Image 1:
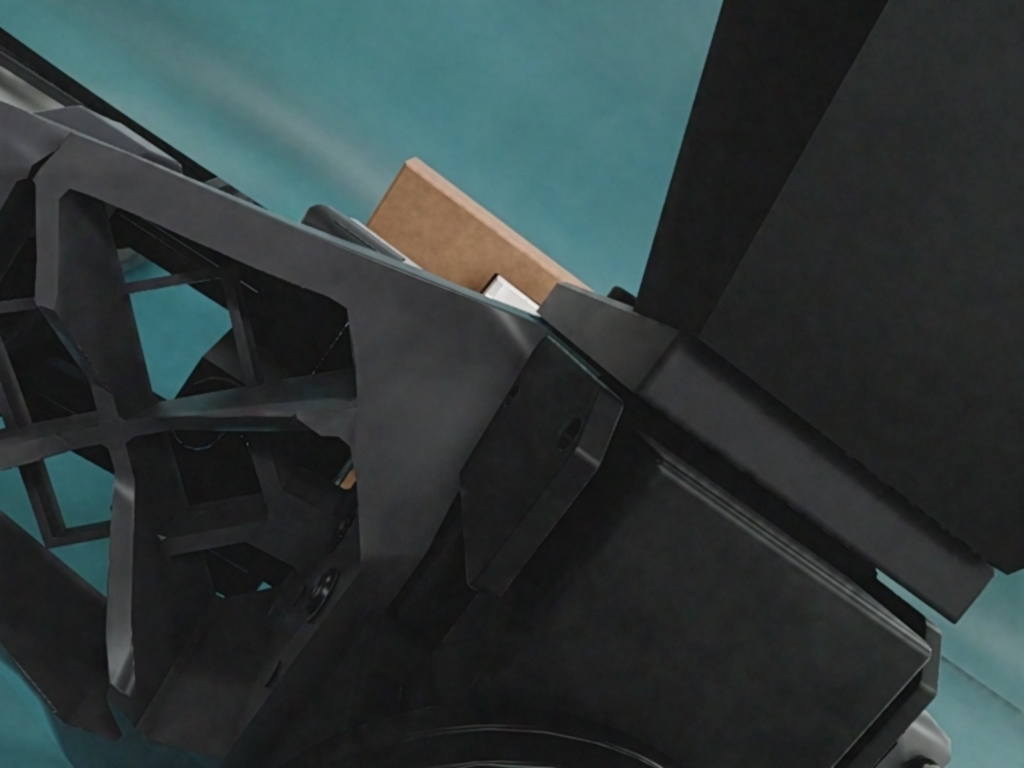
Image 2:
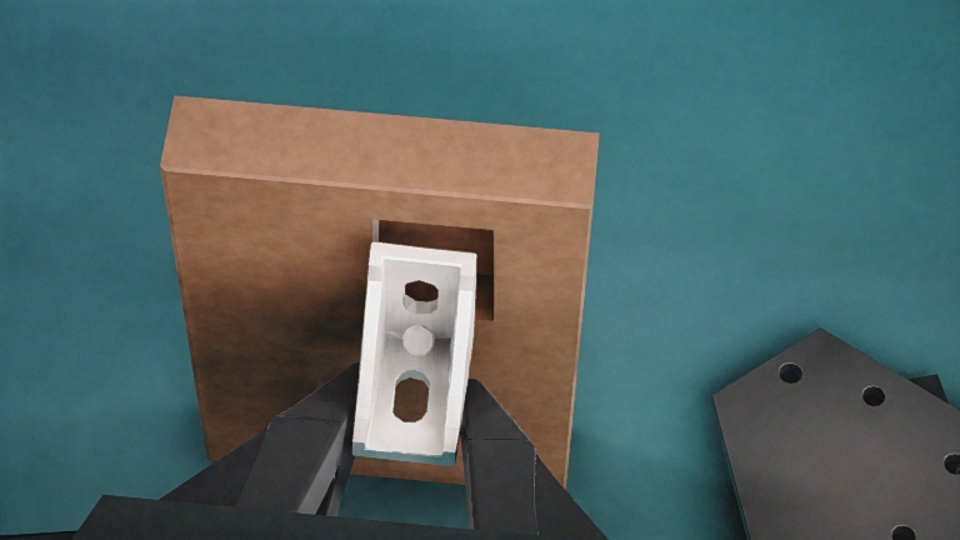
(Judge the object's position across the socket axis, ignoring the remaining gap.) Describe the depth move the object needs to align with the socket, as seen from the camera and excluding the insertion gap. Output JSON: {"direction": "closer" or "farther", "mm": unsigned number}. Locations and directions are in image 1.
{"direction": "farther", "mm": 3}
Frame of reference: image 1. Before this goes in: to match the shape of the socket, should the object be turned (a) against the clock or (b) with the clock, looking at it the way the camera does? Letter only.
a
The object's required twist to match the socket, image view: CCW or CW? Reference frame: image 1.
CCW
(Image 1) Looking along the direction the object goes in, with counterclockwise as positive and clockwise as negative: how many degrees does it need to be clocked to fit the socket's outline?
1.5°
